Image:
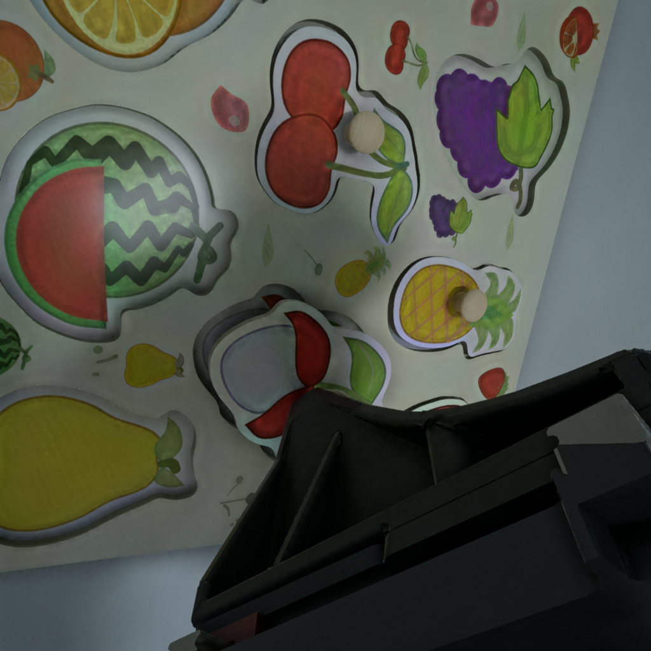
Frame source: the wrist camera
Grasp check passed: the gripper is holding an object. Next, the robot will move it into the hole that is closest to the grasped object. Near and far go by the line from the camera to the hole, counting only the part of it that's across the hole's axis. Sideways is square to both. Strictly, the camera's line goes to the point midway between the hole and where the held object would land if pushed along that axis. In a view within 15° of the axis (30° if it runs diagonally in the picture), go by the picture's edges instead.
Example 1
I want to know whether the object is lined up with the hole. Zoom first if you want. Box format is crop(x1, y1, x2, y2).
crop(110, 210, 460, 560)
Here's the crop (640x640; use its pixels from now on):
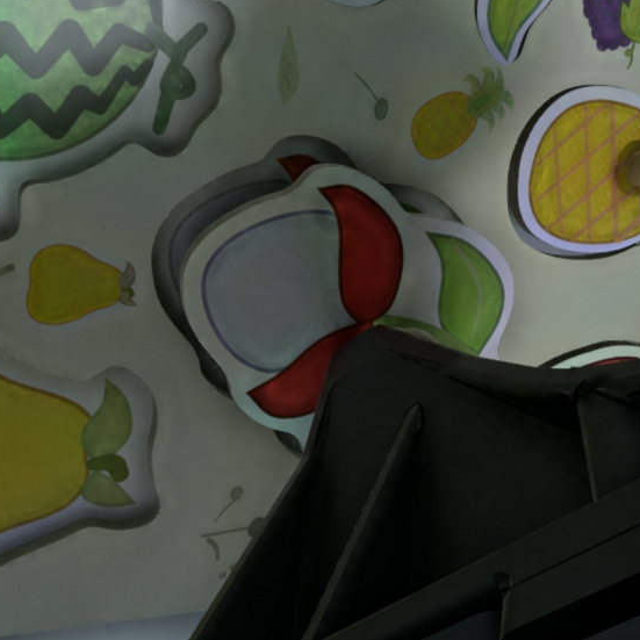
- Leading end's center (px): (371, 326)
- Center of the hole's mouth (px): (339, 298)
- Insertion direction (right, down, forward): [-0.47, -0.24, 0.85]
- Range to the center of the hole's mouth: 19.1 cm
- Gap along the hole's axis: 6 mm
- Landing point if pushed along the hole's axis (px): (356, 315)
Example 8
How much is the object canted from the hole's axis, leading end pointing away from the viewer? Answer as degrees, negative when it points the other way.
6
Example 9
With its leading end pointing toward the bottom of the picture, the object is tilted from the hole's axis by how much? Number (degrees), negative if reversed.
-4
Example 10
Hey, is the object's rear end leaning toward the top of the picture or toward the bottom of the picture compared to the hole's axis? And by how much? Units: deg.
4° down
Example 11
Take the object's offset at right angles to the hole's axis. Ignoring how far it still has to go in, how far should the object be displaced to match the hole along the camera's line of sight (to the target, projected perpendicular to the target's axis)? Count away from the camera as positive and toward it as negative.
-5 mm
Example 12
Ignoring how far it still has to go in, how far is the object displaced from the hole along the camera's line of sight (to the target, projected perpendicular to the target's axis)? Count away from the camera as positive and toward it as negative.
+5 mm
